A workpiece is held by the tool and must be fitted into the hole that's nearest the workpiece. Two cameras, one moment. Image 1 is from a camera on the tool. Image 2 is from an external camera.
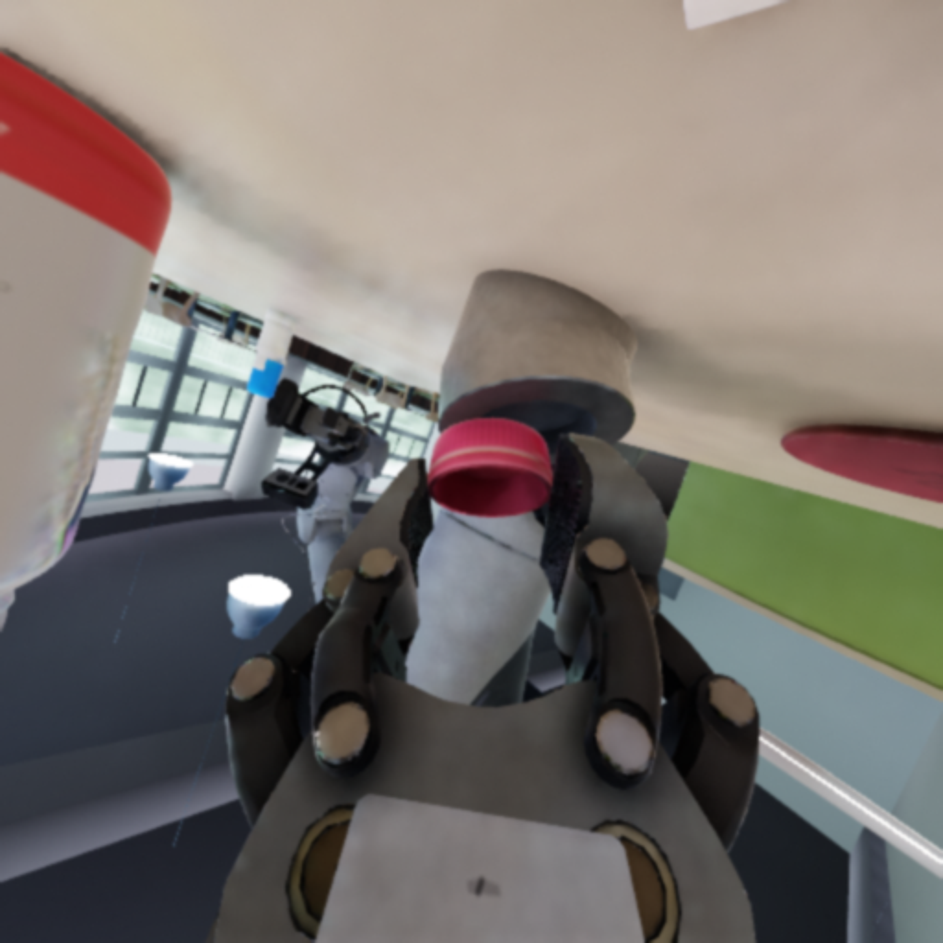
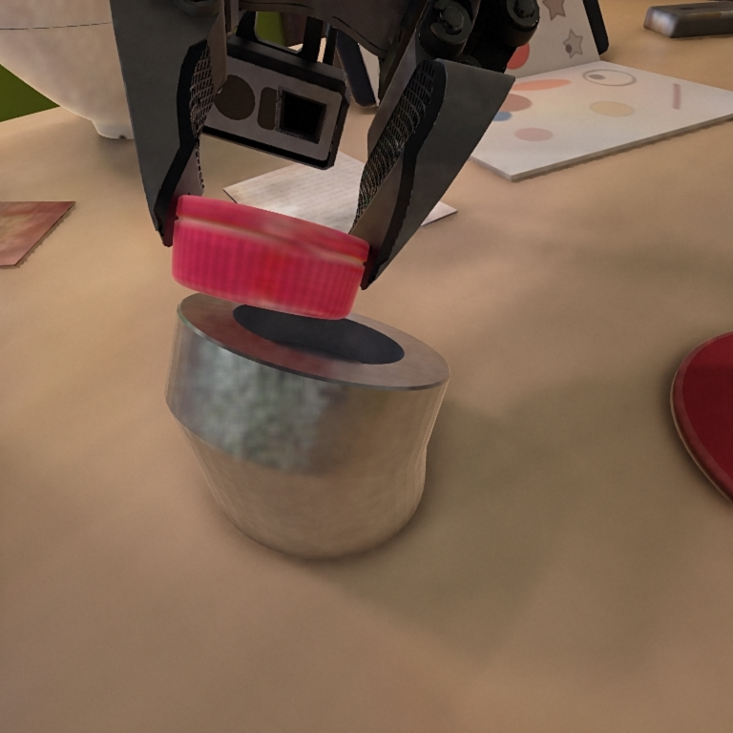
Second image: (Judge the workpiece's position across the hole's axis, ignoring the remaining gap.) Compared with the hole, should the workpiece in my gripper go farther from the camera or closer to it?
It should go farther from the camera.

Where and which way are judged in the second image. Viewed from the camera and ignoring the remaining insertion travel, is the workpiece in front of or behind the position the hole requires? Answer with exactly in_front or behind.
in_front

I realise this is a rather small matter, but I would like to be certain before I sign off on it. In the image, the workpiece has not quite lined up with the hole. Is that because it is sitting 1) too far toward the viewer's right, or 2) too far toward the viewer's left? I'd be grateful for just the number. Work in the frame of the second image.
2

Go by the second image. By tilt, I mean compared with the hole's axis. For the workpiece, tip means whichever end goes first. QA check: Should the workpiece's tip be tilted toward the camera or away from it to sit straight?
The tip should be tilted 8° away from the camera.

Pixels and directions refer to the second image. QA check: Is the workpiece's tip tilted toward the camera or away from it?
The tip is tilted 8° toward the camera.

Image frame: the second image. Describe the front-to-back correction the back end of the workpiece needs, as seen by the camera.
Leaning toward the camera
